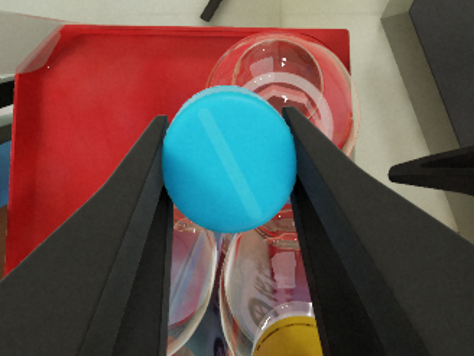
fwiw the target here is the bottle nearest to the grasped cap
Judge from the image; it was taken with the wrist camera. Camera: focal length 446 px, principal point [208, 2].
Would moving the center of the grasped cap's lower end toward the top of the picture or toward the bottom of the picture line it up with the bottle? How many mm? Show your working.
Leading end at [226, 144], bottle at [280, 136]
Gap along the axis ≈ 6.4 mm
Pushed straight on, it lands at [229, 139]
Its miss has a component of 4.6 px toward the bottom of the picture
Scale that way ≈ 3.89 px/mm
Offset = 4.6 / 3.89 = 1.2 mm
=> up, 1.2 mm
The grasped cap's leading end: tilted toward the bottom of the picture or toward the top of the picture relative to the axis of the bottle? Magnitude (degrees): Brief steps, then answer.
Leading end at [226, 144]
20 mm back along its center line: [229, 162]
If it were straight, that would be at [216, 165]
The difference has a component of 3.5 px toward the top of the picture
At about 4.97 px/mm, that's 3.5 / 4.97 = 0.7 mm
Its rear end leans asin(0.7 / 20) = 2° that way, so its leading end points toward the bottom of the picture
=> down, 2°
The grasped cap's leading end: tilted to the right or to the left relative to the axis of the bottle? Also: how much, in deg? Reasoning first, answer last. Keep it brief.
Leading end at [226, 144]
20 mm back along its center line: [229, 162]
If it were straight, that would be at [216, 165]
The difference has a component of 12.5 px to the right
At about 4.78 px/mm, that's 12.5 / 4.78 = 2.6 mm
Its rear end leans asin(2.6 / 20) = 7° that way, so its leading end points to the left
=> left, 7°
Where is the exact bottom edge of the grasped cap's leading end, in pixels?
[227, 206]
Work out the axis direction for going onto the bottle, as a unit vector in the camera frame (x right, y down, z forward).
[0.15, 0.10, 0.98]
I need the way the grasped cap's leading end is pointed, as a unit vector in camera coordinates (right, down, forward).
[0.02, 0.14, 0.99]
